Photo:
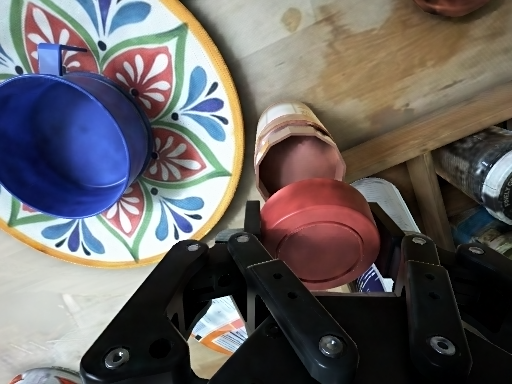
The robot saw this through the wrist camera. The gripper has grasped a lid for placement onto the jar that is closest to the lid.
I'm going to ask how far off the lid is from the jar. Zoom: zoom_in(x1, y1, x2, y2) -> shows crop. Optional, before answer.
zoom_in(240, 100, 460, 320)
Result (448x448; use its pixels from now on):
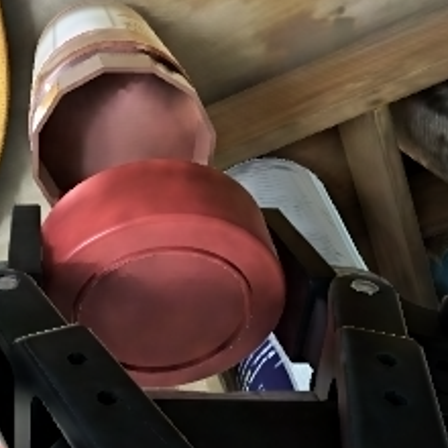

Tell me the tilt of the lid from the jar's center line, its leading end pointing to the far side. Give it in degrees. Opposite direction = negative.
-12

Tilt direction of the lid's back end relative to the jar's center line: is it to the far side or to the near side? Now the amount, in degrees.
12 deg to the far side

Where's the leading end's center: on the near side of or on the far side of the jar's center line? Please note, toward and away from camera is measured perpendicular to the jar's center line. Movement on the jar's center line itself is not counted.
Far side

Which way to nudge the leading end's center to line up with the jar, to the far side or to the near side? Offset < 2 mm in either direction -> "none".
Near side

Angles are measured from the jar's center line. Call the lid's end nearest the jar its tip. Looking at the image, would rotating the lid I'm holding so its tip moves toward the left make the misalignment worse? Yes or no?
No
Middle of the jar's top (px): (123, 156)
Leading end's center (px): (149, 254)
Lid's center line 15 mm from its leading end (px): (159, 298)
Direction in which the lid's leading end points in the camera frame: [0.00, -0.59, 0.81]
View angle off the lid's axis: 43 deg
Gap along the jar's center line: 0.023 m
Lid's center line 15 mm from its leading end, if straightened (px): (159, 287)
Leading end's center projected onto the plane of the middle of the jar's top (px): (136, 214)
